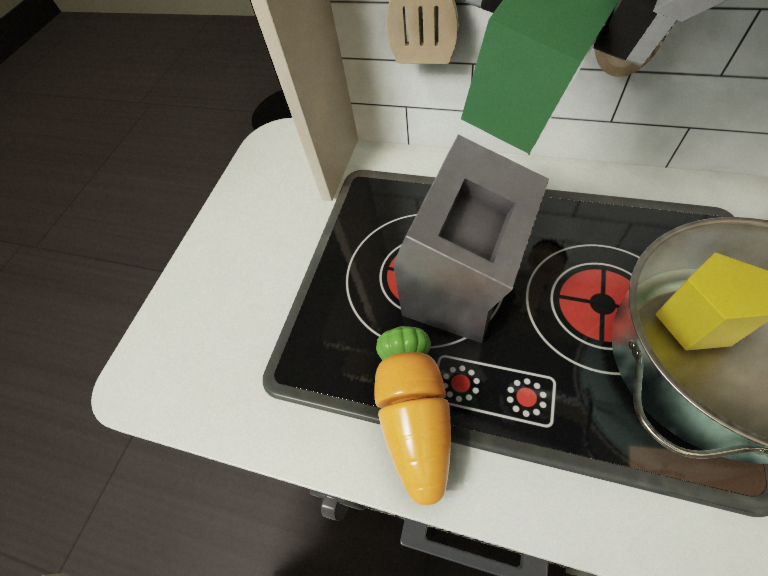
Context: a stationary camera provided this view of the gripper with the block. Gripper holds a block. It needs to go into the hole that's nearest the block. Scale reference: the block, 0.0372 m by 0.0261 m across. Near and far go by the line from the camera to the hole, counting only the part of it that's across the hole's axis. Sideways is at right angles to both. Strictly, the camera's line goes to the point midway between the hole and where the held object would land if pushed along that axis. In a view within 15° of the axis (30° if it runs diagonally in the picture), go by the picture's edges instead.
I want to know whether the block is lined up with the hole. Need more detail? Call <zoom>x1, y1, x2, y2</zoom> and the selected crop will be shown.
<zoom>250, 0, 670, 420</zoom>
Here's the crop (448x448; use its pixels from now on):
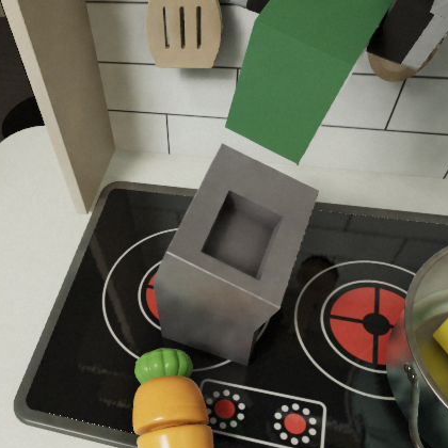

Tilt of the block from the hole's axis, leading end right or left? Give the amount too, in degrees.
right, 5 deg

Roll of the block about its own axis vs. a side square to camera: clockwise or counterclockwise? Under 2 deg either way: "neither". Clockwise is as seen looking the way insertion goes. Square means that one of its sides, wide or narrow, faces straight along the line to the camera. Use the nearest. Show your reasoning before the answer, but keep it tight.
Across its leading end, its midline runs from (251,88) to (322,123)
Square to the camera, that would run from (249,92) to (324,119)
So it's rolled about 7° clockwise
Final answer: clockwise

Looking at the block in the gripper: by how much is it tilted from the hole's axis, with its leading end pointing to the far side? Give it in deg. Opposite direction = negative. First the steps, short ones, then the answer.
If it were straight, the block would be seen about 55° from end-on
It's seen about 45° from end-on
Its back end leans 55 - 45 = 10° to the near side, so its leading end points to the far side
Final answer: 10

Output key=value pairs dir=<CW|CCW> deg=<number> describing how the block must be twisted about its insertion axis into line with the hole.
dir=CCW deg=7

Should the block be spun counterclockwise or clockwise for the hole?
Counterclockwise
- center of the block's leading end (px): (286,105)
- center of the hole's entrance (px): (243,233)
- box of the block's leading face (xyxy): [224, 52, 345, 164]
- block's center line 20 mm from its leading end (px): (308,54)
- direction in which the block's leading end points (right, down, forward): [-0.02, 0.31, 0.95]
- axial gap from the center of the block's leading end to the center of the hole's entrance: 68.4 mm
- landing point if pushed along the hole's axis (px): (216,225)
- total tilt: 12 deg
